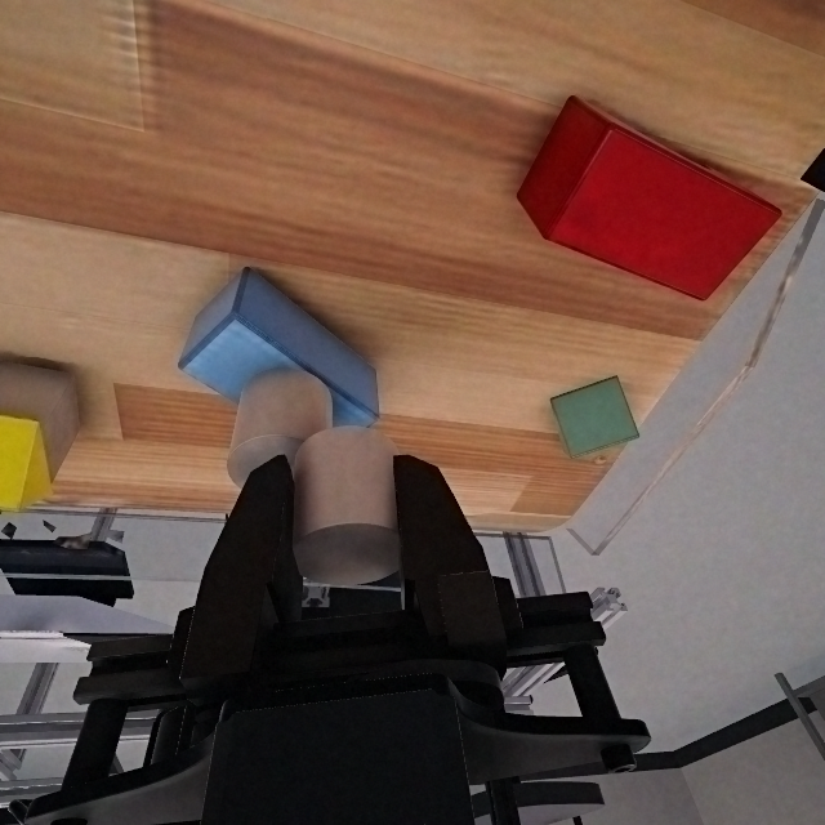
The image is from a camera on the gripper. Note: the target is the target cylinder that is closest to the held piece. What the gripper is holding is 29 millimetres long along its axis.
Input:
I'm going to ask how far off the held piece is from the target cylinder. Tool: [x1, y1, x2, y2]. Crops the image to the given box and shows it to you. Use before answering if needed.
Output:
[130, 250, 490, 610]
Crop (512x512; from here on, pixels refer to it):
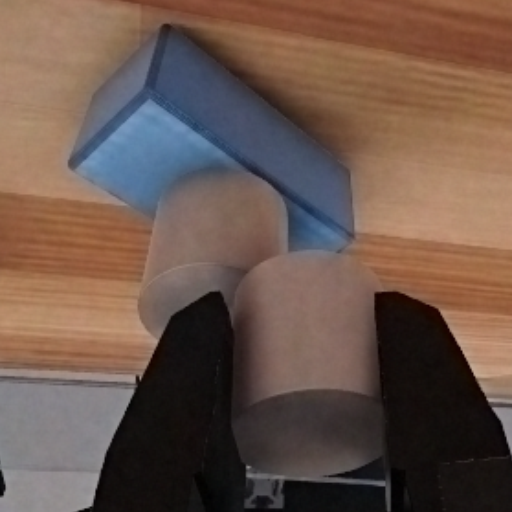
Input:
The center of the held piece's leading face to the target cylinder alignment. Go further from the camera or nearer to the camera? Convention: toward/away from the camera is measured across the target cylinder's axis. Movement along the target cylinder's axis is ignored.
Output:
Further
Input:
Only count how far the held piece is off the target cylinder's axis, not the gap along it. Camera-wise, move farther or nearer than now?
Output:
Farther
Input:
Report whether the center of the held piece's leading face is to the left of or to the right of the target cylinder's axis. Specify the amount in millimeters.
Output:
18.4 mm right
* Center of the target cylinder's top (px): [213, 314]
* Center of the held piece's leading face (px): [310, 299]
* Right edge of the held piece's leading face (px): [382, 300]
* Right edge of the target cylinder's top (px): [287, 316]
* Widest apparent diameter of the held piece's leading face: 148 px
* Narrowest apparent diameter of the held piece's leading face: 95 px
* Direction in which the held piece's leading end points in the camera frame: [-0.11, -0.70, 0.70]
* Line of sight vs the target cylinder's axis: 50 deg
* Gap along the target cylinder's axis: 2.4 mm
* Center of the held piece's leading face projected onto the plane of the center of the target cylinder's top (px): [310, 290]
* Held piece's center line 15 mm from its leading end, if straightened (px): [311, 363]
